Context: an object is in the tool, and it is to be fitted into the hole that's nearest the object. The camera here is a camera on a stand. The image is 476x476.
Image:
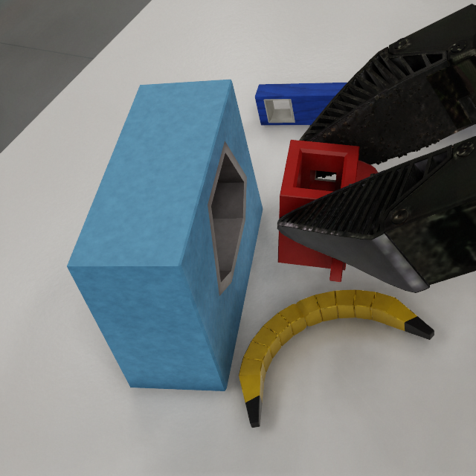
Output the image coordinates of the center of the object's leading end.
[284, 201]

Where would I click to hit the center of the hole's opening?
[228, 212]

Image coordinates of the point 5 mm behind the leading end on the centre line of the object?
[298, 203]

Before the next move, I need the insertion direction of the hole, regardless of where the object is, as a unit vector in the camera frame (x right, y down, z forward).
[-0.97, 0.01, 0.25]

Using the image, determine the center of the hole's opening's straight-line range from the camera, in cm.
29.8 cm

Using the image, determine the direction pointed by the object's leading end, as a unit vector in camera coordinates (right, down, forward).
[-0.99, -0.11, 0.13]

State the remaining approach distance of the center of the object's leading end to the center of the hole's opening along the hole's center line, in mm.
23.7 mm

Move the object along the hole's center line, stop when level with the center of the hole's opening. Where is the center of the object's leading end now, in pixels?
[219, 203]

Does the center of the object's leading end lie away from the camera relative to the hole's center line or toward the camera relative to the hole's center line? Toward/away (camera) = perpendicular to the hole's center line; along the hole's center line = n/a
toward

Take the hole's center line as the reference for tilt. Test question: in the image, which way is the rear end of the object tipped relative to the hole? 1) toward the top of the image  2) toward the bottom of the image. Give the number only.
2

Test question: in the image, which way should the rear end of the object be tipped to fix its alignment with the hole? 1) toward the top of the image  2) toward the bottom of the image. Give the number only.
1

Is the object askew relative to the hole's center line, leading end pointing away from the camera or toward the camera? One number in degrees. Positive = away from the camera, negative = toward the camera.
-7.0

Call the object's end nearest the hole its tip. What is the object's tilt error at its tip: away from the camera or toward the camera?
The tip is off by 7.0° toward the camera.
